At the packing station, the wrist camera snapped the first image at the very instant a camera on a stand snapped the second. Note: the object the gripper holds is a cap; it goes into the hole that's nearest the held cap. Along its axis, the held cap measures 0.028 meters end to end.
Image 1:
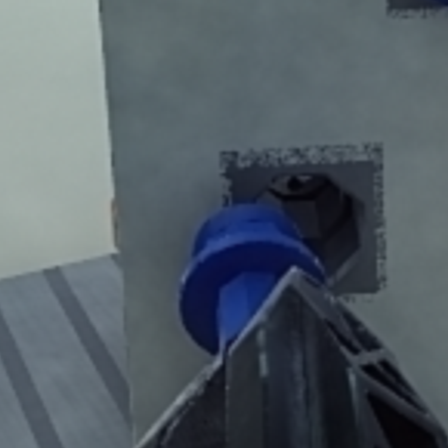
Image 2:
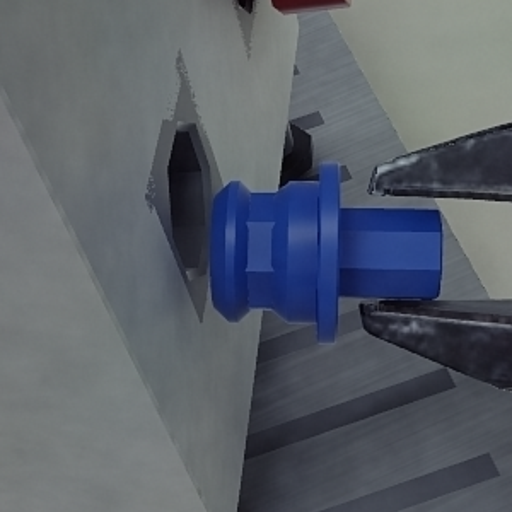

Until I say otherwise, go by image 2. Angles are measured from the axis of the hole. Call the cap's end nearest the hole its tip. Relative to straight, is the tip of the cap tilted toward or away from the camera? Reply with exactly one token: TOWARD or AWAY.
TOWARD
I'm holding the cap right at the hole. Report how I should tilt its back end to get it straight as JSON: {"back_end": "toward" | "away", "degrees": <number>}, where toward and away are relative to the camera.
{"back_end": "toward", "degrees": 9}
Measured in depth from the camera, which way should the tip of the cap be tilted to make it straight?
Away from the camera
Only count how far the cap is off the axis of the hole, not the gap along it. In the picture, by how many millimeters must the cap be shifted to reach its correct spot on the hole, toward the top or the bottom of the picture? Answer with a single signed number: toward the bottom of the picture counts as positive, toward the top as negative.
-7 mm
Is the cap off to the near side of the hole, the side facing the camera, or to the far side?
near
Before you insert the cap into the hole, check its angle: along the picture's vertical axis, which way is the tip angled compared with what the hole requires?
Up
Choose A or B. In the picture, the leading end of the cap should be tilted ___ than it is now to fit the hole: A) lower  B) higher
A
